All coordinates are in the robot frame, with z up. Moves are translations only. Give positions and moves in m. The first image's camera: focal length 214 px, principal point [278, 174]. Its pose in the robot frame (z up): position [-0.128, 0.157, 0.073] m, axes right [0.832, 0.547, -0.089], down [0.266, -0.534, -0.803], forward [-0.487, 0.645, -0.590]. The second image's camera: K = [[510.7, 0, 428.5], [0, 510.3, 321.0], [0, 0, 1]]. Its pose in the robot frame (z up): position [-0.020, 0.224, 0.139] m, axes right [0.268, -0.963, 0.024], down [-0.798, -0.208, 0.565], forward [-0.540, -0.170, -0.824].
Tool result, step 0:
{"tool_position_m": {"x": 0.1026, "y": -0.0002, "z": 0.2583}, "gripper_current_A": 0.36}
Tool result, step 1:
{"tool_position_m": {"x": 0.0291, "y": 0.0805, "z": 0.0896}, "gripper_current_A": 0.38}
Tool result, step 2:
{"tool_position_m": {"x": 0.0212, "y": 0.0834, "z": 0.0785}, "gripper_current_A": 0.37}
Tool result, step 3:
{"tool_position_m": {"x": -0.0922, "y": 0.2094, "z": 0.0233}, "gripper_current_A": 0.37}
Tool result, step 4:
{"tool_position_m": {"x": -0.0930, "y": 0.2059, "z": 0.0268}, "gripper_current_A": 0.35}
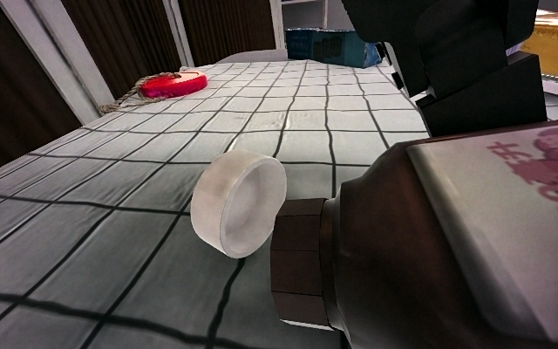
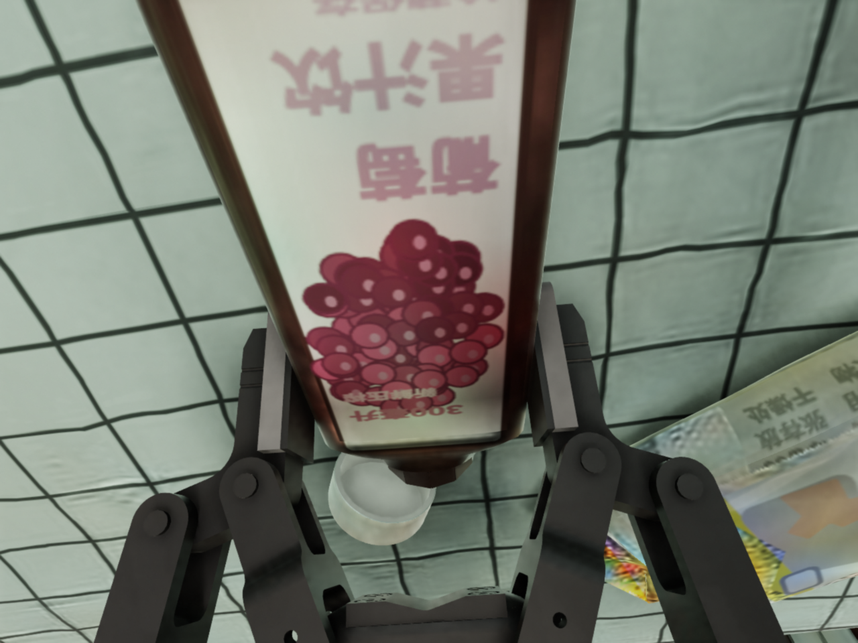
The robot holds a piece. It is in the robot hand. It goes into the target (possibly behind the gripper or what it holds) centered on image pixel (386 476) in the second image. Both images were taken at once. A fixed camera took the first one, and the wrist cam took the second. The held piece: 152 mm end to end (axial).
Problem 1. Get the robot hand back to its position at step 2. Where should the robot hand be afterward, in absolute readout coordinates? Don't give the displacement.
{"x": 0.0212, "y": 0.0834, "z": 0.0785}
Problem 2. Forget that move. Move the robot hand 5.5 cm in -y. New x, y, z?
{"x": -0.0930, "y": 0.1509, "z": 0.0268}
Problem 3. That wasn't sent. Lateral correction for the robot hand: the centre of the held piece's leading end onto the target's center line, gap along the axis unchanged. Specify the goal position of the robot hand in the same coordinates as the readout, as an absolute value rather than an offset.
{"x": -0.0930, "y": 0.2166, "z": 0.0269}
